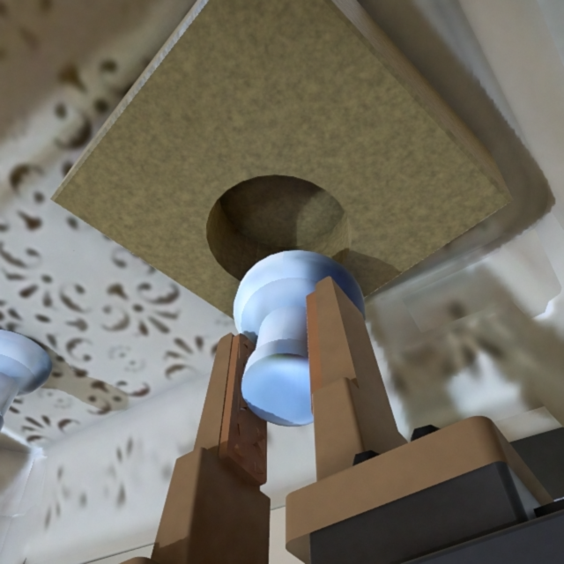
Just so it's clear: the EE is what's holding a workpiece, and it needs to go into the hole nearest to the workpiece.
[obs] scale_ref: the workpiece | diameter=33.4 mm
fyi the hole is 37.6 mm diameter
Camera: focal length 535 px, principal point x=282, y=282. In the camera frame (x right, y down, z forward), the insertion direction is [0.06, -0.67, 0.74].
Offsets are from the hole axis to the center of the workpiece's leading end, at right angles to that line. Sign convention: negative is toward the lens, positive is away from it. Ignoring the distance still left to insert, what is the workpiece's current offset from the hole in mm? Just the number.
13.6

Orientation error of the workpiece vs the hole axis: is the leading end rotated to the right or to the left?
Right

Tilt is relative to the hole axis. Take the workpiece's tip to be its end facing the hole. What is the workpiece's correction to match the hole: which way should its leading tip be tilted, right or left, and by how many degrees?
Left, 3 degrees

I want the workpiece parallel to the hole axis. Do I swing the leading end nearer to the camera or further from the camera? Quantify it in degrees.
Nearer, 14 degrees

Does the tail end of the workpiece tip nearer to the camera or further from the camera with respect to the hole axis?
Nearer
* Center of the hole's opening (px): x=278, y=238
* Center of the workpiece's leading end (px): x=299, y=308
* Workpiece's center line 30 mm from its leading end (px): x=289, y=382
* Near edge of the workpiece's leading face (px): x=305, y=250
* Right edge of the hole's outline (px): x=351, y=243
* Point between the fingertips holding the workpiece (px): x=288, y=328
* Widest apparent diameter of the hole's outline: 145 px
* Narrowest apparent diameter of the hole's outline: 115 px
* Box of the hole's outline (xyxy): [206, 175, 351, 291]
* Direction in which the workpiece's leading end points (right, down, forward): [0.10, -0.47, 0.88]
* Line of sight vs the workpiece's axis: 31 degrees
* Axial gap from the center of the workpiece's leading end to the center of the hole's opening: 11.6 mm
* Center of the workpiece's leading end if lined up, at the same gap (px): x=275, y=267
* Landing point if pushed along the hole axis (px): x=301, y=279
